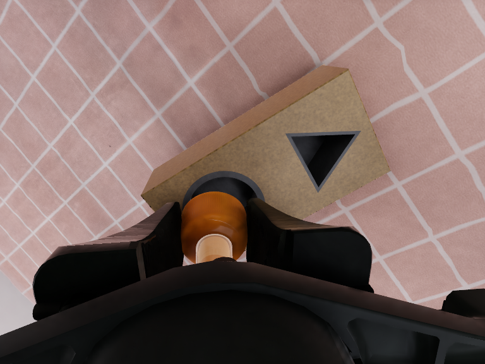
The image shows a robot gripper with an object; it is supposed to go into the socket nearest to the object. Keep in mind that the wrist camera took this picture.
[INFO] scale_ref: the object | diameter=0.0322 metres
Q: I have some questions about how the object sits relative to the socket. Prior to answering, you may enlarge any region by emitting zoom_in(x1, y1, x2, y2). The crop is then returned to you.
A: zoom_in(140, 140, 310, 310)
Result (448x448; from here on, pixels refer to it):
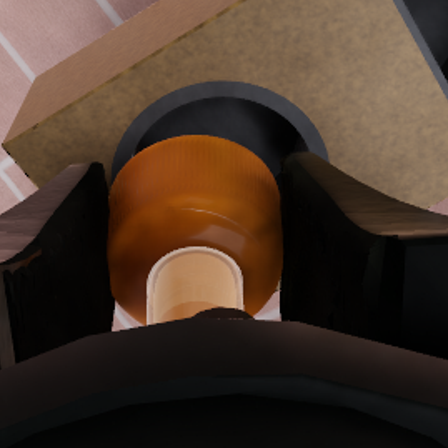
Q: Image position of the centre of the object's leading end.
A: [195, 206]
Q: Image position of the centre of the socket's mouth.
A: [221, 182]
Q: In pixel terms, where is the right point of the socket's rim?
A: [314, 179]
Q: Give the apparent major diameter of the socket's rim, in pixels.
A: 186 px
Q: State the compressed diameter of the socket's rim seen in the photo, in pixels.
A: 164 px
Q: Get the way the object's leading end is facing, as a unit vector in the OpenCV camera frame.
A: [-0.08, -0.46, 0.89]
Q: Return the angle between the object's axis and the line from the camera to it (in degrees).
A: 34°
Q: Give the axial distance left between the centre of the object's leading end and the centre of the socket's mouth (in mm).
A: 9.3 mm
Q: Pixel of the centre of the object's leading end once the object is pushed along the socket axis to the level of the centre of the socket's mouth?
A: [194, 182]
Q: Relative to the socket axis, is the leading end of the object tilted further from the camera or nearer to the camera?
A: Nearer
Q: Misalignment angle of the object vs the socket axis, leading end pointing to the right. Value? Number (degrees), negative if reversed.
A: 1
